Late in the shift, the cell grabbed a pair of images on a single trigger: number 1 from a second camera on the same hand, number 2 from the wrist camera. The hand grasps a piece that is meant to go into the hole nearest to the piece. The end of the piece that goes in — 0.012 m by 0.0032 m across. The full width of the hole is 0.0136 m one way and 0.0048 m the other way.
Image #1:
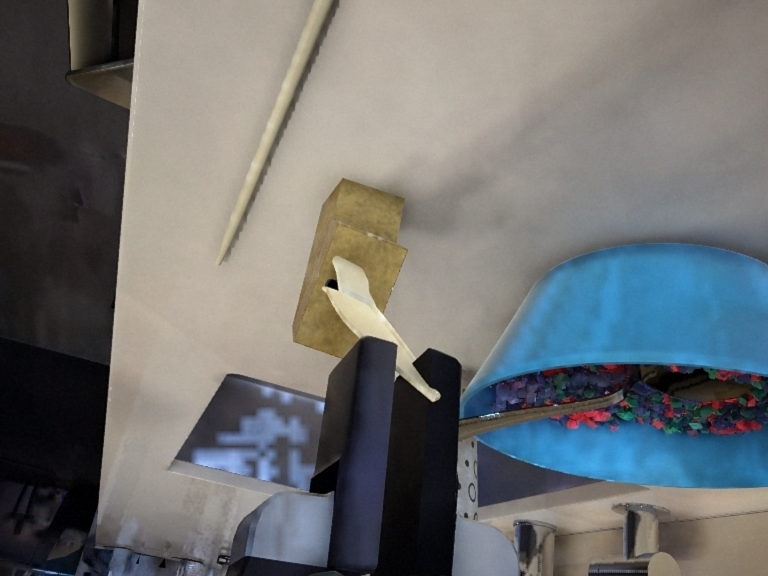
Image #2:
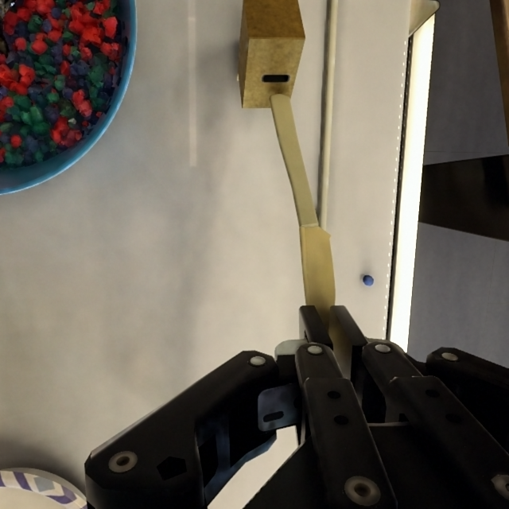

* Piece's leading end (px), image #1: (347, 265)
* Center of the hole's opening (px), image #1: (344, 291)
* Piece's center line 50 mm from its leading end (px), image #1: (359, 287)
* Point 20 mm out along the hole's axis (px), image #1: (349, 300)
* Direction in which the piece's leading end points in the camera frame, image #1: [-0.12, -0.17, 0.98]
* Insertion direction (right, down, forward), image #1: [-0.14, -0.15, 0.98]
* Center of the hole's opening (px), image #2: (275, 78)
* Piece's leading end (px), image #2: (278, 94)
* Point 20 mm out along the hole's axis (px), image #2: (280, 107)
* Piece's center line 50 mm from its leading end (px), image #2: (291, 169)
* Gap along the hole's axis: 2.1 mm
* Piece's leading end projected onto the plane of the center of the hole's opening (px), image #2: (278, 91)
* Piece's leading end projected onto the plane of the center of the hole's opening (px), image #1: (346, 264)
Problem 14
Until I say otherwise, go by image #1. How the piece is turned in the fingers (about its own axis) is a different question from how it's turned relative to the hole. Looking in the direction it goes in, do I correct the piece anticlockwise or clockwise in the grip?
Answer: anticlockwise
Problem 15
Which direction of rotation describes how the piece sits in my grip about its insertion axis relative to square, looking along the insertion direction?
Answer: Clockwise
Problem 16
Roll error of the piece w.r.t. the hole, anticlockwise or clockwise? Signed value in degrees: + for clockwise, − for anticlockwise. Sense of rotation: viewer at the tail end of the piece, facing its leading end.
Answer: 6
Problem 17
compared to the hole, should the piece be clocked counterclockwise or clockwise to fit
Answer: counterclockwise
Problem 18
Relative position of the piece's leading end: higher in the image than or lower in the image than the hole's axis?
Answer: Higher
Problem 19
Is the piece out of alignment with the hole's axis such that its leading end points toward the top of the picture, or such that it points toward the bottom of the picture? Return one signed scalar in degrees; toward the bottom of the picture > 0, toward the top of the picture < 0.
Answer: -1
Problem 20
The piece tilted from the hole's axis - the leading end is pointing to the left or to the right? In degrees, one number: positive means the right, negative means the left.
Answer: 1
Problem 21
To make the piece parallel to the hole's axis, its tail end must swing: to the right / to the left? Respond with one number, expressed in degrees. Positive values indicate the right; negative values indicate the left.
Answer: 1
